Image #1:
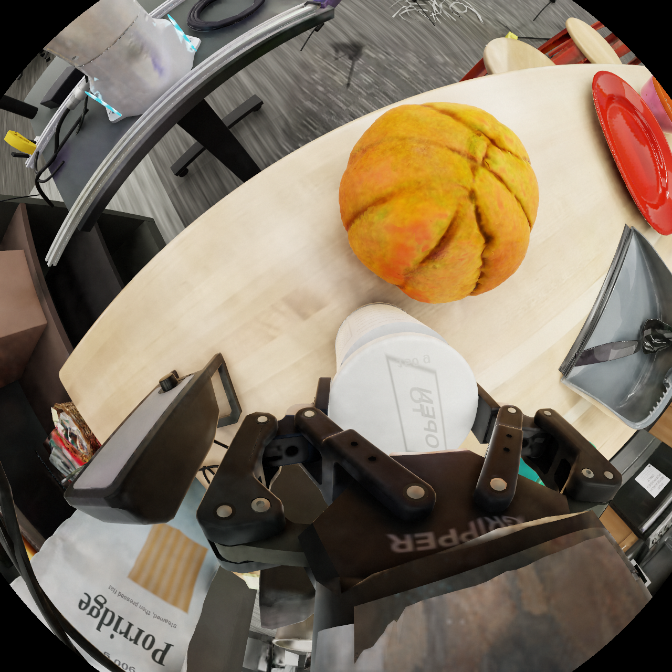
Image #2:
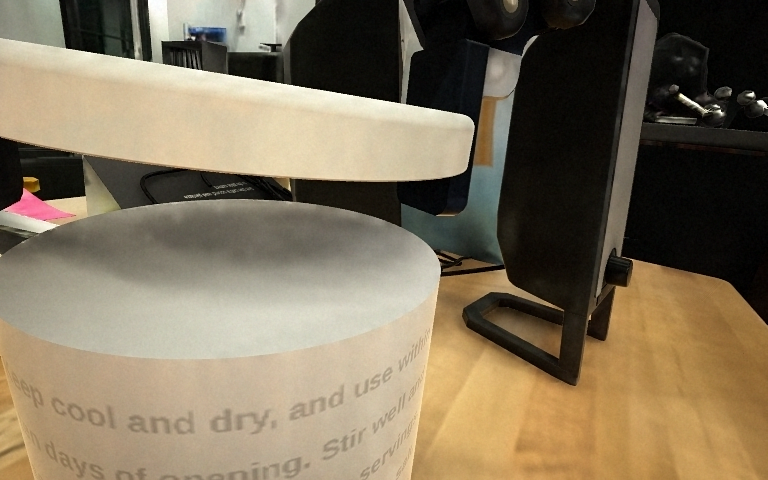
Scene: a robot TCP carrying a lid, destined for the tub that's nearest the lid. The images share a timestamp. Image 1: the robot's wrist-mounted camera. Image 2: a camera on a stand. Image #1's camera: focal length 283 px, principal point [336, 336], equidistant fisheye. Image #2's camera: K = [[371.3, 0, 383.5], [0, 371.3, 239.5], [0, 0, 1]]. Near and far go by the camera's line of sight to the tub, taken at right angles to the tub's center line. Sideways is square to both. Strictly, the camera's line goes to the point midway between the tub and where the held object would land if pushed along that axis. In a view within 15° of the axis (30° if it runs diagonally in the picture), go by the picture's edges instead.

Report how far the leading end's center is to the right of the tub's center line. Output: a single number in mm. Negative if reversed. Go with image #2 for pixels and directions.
1.4
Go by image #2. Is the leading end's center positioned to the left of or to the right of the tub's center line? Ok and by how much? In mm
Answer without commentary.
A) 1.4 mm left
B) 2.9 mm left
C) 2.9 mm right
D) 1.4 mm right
D
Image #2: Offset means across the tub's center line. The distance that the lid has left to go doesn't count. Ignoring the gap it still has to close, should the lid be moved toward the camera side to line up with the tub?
Yes
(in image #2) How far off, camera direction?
4.9 mm too far from the camera.
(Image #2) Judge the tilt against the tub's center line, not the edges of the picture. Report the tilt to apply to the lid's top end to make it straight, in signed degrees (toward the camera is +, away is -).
-2°
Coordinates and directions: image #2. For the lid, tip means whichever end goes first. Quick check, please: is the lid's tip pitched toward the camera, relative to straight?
No
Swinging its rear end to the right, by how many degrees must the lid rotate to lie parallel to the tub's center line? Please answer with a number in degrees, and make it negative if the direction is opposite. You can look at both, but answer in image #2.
-2
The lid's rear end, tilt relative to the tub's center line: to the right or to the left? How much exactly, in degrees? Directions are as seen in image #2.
2° right
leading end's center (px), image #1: [403, 407]
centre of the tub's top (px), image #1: [400, 383]
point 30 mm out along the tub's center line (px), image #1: [412, 407]
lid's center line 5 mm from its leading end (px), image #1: [405, 411]
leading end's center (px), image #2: [260, 132]
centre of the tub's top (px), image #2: [253, 242]
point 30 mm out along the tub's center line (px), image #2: [251, 76]
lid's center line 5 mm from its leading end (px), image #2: [261, 105]
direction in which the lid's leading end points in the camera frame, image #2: [-0.15, 0.93, 0.34]
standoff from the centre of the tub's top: 20.5 mm
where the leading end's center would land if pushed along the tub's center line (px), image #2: [260, 234]
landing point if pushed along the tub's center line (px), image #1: [395, 391]
